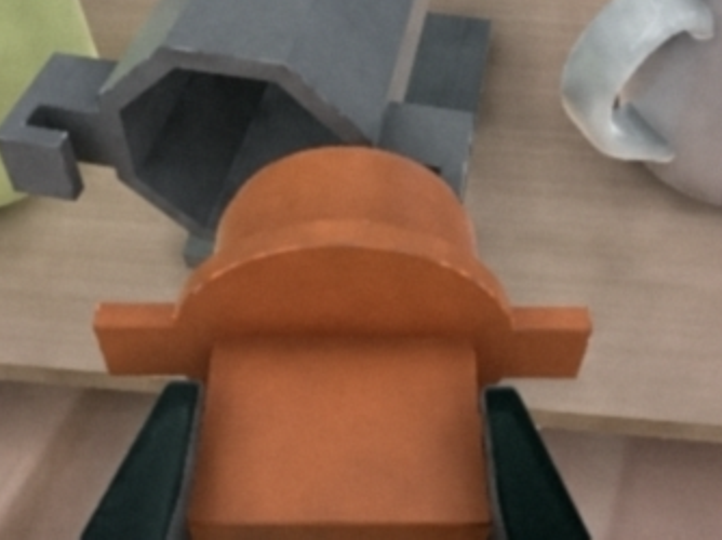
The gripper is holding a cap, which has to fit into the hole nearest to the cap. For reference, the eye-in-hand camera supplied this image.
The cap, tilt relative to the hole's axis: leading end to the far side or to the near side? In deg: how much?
far side, 4°

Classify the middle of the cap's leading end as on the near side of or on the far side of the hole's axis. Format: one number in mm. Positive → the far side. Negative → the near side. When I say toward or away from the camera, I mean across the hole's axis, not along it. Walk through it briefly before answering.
Leading end at (346, 228), hole at (236, 162)
Gap along the axis ≈ 14.8 mm
Pushed straight in, it lands at (366, 160)
Its miss has a component of 45.4 px to the near side
Scale that way ≈ 3.93 px/mm
Offset = 45.4 / 3.93 = 11.6 mm
So: -11.6

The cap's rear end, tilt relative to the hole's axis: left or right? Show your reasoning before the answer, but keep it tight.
Leading end at (346, 228)
30 mm back along its center line: (342, 409)
If it were straight, that would be at (296, 407)
The difference has a component of 43.4 px right
At about 7.79 px/mm, that's 43.4 / 7.79 = 5.6 mm
Its rear end leans asin(5.6 / 30) = 11° that way, so its leading end points left
So: right

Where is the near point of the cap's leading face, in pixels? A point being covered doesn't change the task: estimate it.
(381, 146)

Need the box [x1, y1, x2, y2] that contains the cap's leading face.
[227, 142, 466, 300]

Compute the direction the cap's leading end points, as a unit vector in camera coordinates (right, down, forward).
[0.00, -0.68, 0.74]

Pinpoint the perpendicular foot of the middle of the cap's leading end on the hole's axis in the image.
(208, 227)
